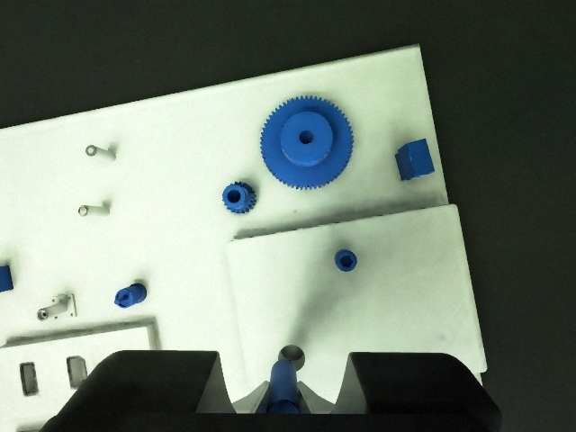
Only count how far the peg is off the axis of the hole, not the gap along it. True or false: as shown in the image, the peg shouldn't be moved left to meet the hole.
True
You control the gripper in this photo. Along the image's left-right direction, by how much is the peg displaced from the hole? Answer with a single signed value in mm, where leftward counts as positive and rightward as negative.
+4 mm
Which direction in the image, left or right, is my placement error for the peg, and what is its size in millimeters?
Left, 4 mm
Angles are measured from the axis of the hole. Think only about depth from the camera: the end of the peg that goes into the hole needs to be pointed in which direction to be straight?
Toward the camera
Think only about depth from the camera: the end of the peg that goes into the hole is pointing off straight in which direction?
Away from the camera
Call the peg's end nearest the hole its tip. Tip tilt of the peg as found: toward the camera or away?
As found, the tip is tilted 9.4° away from the camera.
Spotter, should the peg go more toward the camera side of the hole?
Yes
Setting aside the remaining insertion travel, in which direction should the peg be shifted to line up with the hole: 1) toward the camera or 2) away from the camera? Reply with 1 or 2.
1
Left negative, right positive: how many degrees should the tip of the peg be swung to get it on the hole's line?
3.2°
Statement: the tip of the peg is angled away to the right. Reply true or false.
false
